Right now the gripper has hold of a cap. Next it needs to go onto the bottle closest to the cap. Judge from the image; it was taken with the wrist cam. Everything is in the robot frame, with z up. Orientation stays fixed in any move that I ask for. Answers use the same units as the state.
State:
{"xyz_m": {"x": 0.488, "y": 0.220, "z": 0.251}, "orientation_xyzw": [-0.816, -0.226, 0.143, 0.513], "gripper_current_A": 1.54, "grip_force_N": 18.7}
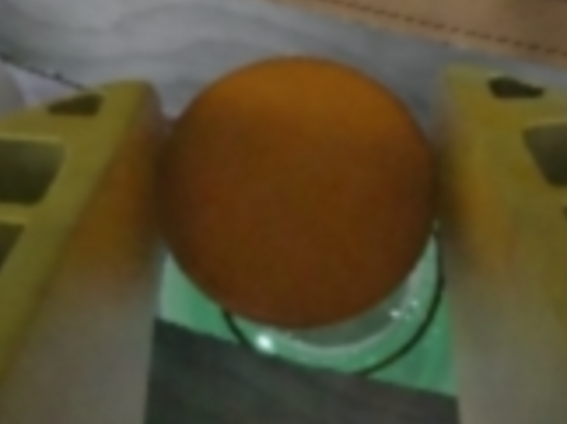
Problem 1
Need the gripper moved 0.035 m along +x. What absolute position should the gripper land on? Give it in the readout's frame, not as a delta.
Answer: {"x": 0.523, "y": 0.220, "z": 0.251}
